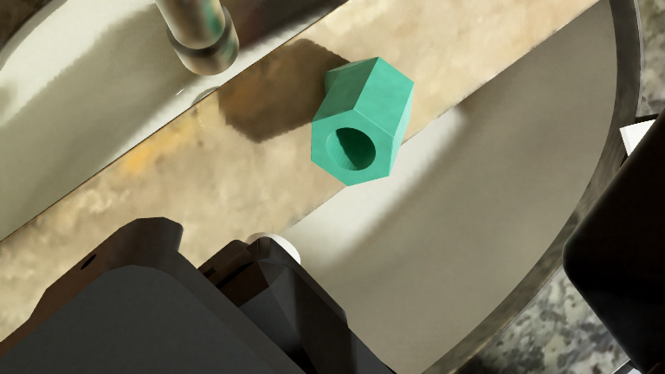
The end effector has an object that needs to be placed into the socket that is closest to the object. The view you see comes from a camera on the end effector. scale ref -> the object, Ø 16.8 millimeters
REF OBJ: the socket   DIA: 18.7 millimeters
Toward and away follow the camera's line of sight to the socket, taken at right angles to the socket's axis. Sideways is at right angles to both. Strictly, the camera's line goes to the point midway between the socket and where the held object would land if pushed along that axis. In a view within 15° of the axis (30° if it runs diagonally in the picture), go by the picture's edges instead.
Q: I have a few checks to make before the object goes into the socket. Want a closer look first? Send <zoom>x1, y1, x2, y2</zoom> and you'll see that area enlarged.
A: <zoom>170, 10, 500, 340</zoom>
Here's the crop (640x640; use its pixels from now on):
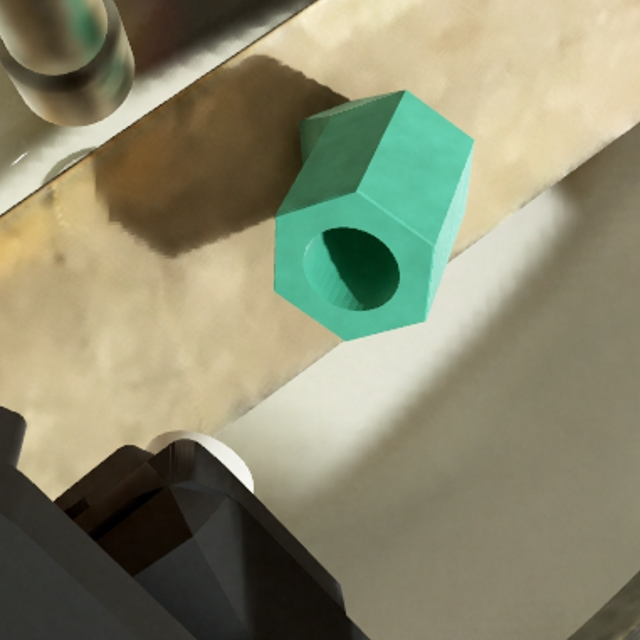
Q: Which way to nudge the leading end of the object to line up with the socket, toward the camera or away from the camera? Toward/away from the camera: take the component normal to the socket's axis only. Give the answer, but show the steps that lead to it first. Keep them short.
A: Leading end at (197, 475), socket at (351, 270)
Gap along the axis ≈ 69.1 mm
Pushed straight in, it lands at (325, 224)
Its miss has a component of 30.3 px toward the camera
Scale that way ≈ 4.36 px/mm
Offset = 30.3 / 4.36 = 6.9 mm
Answer: Away
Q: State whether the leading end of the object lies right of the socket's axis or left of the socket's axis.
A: Left
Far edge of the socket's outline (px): (333, 305)
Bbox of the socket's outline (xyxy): [303, 227, 399, 310]
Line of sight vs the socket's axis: 37°
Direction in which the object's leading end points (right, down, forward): [0.28, -0.60, 0.75]
